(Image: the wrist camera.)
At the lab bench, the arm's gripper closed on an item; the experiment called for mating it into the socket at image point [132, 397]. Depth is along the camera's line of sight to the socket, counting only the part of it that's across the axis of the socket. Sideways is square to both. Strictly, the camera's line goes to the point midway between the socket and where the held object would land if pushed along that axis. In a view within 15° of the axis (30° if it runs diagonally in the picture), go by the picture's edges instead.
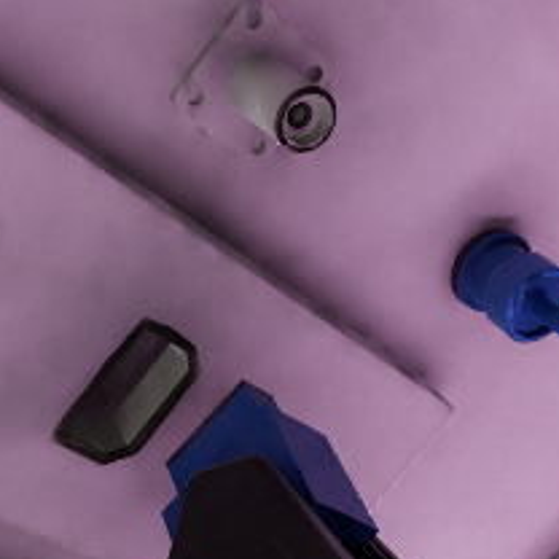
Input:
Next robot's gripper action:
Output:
Swing the item's rear end 7.0° to the right and 2.6° toward the viewer, pivoting on its leading end. Move the item 8 mm to the left and 7 mm toward the viewer. Then slide it straight in.
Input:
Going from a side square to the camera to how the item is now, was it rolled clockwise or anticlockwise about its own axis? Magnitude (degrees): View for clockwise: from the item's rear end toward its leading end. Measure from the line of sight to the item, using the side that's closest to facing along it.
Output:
29.4° anticlockwise
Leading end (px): [223, 431]
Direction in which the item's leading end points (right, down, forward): [-0.29, -0.57, 0.77]
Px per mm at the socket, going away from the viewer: 5.5
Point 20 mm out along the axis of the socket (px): [182, 481]
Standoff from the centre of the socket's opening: 9 mm
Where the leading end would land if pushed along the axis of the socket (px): [198, 395]
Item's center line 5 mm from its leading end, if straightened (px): [237, 452]
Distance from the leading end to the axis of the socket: 10 mm
